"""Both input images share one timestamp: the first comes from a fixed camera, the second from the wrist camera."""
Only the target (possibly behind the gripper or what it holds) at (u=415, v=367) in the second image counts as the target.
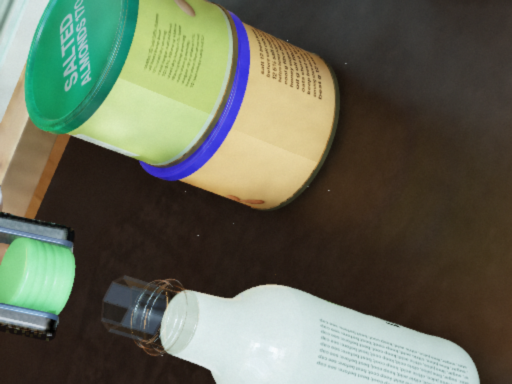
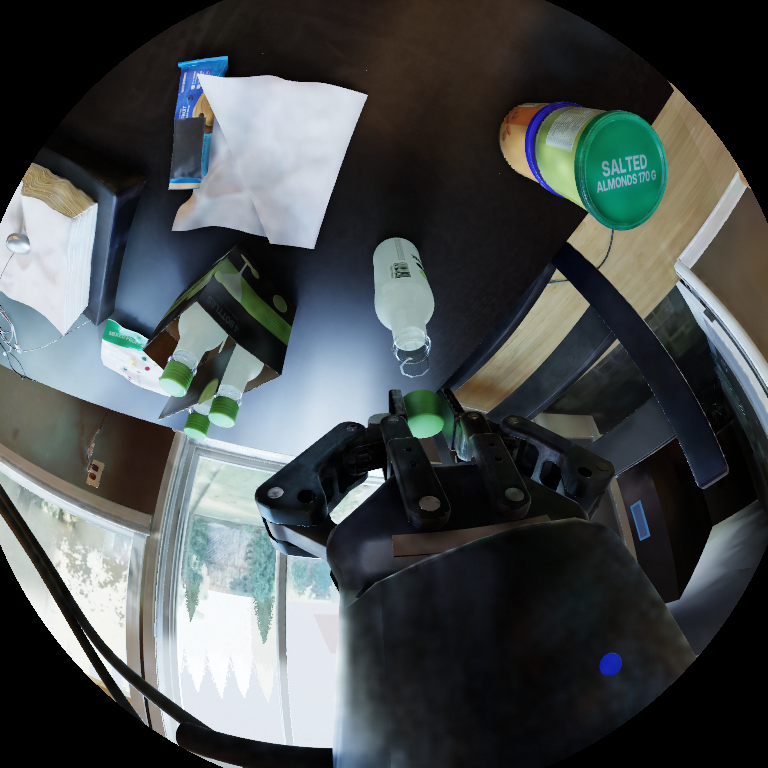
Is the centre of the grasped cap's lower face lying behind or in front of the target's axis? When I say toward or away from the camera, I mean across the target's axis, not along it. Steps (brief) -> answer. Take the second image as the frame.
The second image: leading end at (419, 403), target at (415, 367)
The first image: leading end at (58, 283), target at (116, 303)
Let g be the gap along the axis, d the offset away from the second image's camera, and s the offset to the right in the second image
s ≈ -0.5 mm
In the second image it looks 21.8 mm out along the axis: 0.75 g + 0.66 d = 21.8
In the first image it looks 20.8 mm out along the axis: 0.86 g - 0.47 d + 0.18 s = 20.8
Solving: g = 26.1 mm, d = 3.3 mm
Answer: behind
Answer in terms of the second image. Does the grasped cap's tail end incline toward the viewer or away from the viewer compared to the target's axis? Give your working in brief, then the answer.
Leading end at (419, 403)
10 mm back along its center line: (421, 416)
If it were straight, that would be at (421, 417)
The difference has a component of 0.9 px toward the viewer
At about 0.89 px/mm, that's 0.9 / 0.89 = 1.0 mm
Its tail end leans asin(1.0 / 10) = 6° that way, so its leading end points away from the viewer
Answer: toward
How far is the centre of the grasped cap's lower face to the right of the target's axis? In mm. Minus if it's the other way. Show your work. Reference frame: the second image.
Leading end at (419, 403), target at (415, 367)
Gap along the axis ≈ 26.0 mm
Pushed straight on, it lands at (414, 370)
Its miss has a component of 0.8 px to the left
Scale that way ≈ 1.53 px/mm
Offset = 0.8 / 1.53 = 0.5 mm
Answer: -0.5
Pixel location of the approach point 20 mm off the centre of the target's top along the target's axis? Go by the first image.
(68, 288)
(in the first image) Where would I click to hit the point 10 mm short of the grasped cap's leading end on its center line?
(31, 276)
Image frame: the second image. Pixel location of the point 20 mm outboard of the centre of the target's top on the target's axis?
(419, 392)
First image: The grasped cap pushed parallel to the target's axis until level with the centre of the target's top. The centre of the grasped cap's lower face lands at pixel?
(121, 302)
